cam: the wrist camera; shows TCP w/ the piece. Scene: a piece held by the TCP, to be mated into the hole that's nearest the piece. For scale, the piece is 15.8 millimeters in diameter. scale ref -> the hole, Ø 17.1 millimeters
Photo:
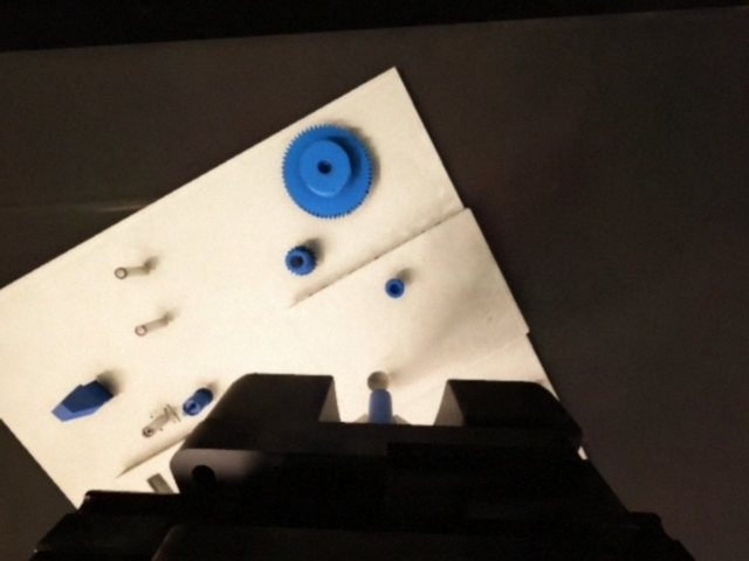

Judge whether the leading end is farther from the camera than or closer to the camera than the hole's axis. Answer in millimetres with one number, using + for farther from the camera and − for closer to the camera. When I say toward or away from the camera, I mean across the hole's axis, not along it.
5

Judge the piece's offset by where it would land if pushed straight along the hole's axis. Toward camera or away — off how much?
5 mm away from the camera.

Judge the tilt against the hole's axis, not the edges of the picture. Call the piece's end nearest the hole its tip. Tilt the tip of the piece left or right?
Left

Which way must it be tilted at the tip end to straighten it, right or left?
left
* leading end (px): (380, 399)
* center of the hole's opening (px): (378, 381)
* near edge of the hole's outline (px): (377, 371)
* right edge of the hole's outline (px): (390, 380)
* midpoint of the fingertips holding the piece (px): (379, 420)
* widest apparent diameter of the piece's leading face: 23 px
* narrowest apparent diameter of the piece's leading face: 21 px
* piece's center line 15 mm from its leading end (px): (380, 412)
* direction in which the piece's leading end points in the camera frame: [0.02, -0.11, 0.99]
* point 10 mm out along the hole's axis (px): (379, 389)
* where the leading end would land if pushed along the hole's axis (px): (378, 388)
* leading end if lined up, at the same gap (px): (380, 392)
